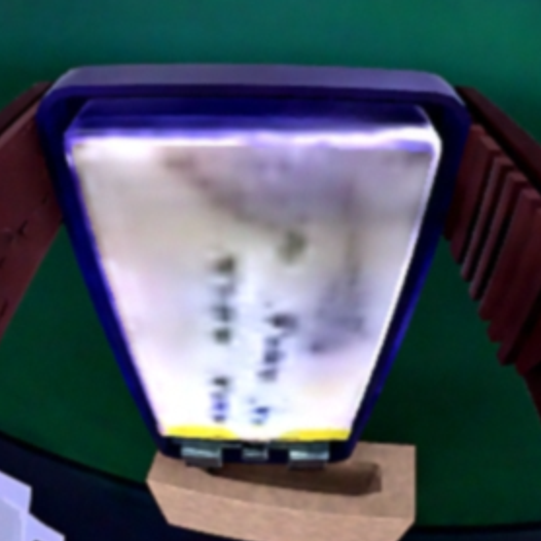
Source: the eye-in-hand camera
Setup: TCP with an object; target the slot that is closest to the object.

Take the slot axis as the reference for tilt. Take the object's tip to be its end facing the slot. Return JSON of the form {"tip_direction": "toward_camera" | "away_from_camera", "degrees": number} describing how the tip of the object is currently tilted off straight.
{"tip_direction": "away_from_camera", "degrees": 6}
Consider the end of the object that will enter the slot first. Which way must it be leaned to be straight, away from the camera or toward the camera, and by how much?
Toward the camera, 6°
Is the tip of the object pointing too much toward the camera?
No
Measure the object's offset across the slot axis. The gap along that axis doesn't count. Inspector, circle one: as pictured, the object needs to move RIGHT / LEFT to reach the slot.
Right
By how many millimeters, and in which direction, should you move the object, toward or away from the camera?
4.9 mm toward the camera
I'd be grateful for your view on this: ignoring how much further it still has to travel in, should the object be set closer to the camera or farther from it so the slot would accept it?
closer
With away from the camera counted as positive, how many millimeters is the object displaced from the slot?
4.9 mm
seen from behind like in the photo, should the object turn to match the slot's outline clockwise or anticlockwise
clockwise
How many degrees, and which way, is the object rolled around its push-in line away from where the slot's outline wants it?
10° counterclockwise.
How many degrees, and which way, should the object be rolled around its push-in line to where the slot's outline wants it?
10° clockwise.
